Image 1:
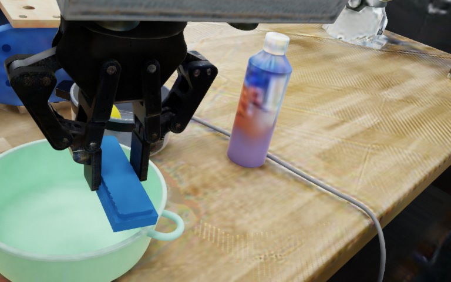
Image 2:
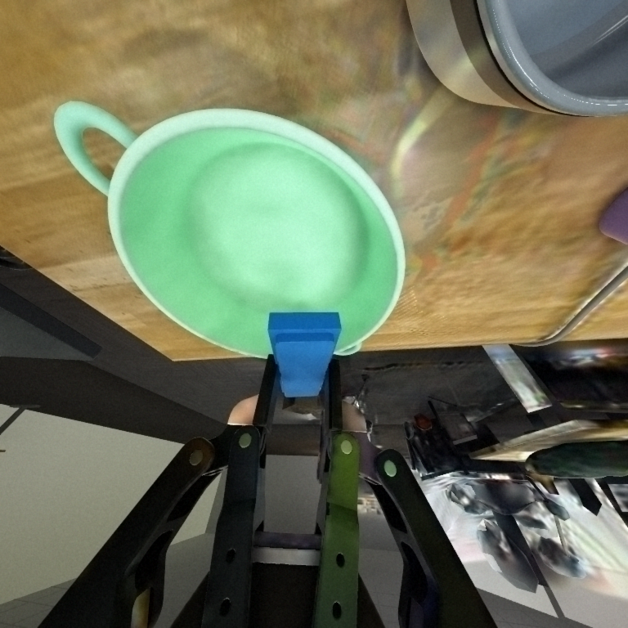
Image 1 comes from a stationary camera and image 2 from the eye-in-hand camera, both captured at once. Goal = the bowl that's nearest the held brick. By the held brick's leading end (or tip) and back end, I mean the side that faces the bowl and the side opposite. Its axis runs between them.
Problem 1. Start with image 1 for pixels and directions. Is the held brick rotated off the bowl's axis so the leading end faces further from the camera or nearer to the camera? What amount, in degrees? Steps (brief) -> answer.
Leading end at [113, 184]
10 mm back along its center line: [116, 174]
If it were straight, that would be at [114, 174]
The difference has a component of 0.3 px nearer to the camera
At about 0.8 px/mm, that's 0.3 / 0.8 = 0.4 mm
Its back end leans asin(0.4 / 10) = 2° that way, so its leading end points further from the camera
=> further, 2°

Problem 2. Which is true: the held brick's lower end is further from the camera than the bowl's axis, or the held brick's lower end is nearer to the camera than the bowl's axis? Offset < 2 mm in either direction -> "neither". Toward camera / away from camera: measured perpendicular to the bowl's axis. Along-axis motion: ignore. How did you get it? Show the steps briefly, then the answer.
Image 1: leading end at [113, 184], bowl at [73, 185]
Image 2: leading end at [302, 356], bowl at [268, 298]
Let g be the gap along the axis, d the offset away from image 1's camera, and s the offset to the right in image 1
s ≈ 30.8 mm
In image 1 it looks 0.1 mm out along the axis: 0.77 g + 0.63 d - 0.04 s = 0.1
In image 2 it looks 30.4 mm out along the axis: 0.72 g - 0.7 d = 30.4
Solving: g = 20.2 mm, d = -22.6 mm
=> nearer

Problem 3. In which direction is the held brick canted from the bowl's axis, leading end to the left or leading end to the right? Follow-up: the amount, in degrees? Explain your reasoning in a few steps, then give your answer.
Leading end at [113, 184]
10 mm back along its center line: [116, 174]
If it were straight, that would be at [114, 174]
The difference has a component of 1.6 px to the right
At about 1.34 px/mm, that's 1.6 / 1.34 = 1.2 mm
Its back end leans asin(1.2 / 10) = 7° that way, so its leading end points to the left
=> left, 7°
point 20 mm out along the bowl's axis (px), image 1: [73, 166]
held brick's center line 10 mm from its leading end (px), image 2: [302, 371]
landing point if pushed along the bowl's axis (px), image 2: [304, 331]
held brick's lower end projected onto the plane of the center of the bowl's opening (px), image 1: [112, 203]

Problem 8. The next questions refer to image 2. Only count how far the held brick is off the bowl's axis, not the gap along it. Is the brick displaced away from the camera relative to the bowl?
Yes

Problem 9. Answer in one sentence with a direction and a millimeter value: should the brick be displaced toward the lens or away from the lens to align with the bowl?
It should be displaced 27.5 mm toward the lens.
